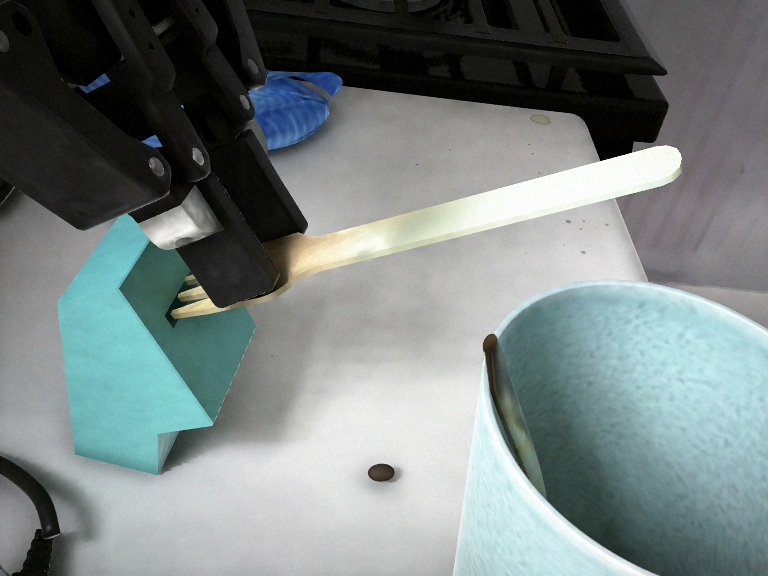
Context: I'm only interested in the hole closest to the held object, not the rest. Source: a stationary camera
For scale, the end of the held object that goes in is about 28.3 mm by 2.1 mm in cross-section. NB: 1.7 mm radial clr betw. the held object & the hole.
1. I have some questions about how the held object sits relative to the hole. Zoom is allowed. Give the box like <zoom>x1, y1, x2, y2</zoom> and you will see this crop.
<zoom>90, 90, 520, 520</zoom>
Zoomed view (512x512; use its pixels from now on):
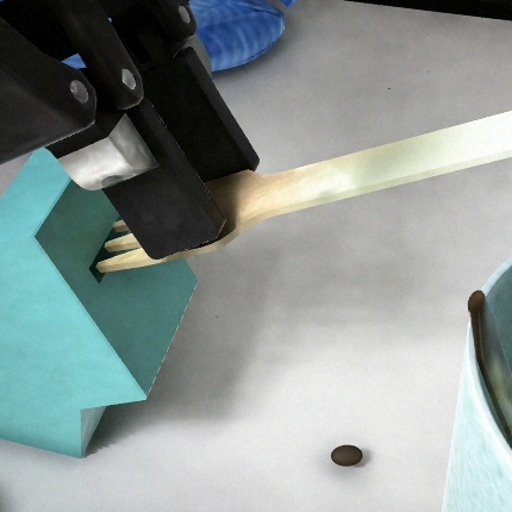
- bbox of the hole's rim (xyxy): [88, 196, 139, 284]
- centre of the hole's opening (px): (115,238)
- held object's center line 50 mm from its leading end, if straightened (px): (272,202)
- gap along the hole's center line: 0 mm

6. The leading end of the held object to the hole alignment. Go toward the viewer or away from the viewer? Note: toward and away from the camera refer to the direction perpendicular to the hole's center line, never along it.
away

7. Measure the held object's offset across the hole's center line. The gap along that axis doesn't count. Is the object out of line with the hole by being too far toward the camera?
Yes

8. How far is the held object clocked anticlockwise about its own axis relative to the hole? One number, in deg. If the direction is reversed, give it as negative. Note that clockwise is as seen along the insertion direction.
7

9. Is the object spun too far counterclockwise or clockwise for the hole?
Counterclockwise
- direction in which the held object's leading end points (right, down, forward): [-0.90, 0.21, 0.39]
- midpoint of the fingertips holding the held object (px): (209,210)

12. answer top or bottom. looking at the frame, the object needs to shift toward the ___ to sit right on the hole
bottom

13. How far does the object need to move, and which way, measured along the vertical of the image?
1 mm toward the bottom

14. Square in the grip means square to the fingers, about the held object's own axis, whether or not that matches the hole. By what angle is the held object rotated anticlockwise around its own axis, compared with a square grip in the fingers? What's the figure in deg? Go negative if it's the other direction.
12
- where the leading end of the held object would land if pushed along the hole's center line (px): (110,237)
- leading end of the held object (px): (111,237)
